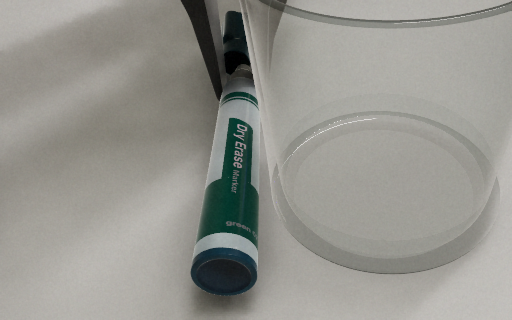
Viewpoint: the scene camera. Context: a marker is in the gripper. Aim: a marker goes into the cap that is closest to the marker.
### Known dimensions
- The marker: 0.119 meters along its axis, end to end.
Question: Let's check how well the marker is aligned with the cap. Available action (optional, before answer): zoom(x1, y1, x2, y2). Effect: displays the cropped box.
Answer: zoom(200, 30, 300, 130)
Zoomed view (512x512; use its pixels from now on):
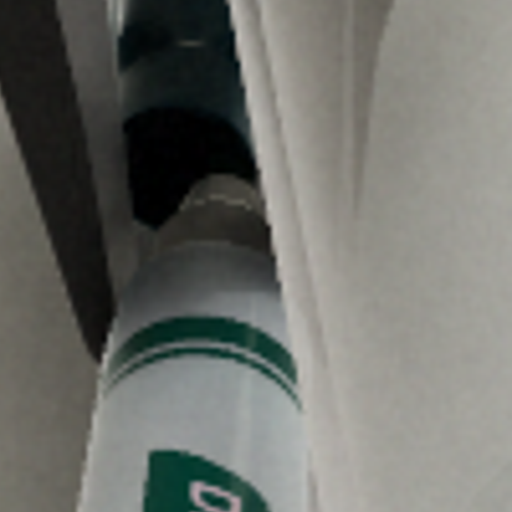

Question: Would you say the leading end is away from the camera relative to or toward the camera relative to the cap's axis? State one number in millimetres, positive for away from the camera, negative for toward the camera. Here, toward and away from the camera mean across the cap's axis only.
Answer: -2

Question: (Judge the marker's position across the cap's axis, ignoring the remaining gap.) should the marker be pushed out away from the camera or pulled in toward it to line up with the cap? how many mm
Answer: pushed out away from the camera, 2 mm

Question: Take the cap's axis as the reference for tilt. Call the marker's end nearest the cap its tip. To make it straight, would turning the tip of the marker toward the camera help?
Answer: Yes

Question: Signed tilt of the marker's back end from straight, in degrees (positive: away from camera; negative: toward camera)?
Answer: -3°
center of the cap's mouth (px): (179, 172)
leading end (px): (228, 168)
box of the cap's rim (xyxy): [110, 112, 247, 230]
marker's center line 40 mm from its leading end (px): (203, 429)
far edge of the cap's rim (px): (174, 230)
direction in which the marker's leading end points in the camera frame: [0.03, -0.65, 0.76]
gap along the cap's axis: 2 mm
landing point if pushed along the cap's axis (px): (229, 155)
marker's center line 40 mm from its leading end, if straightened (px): (206, 448)
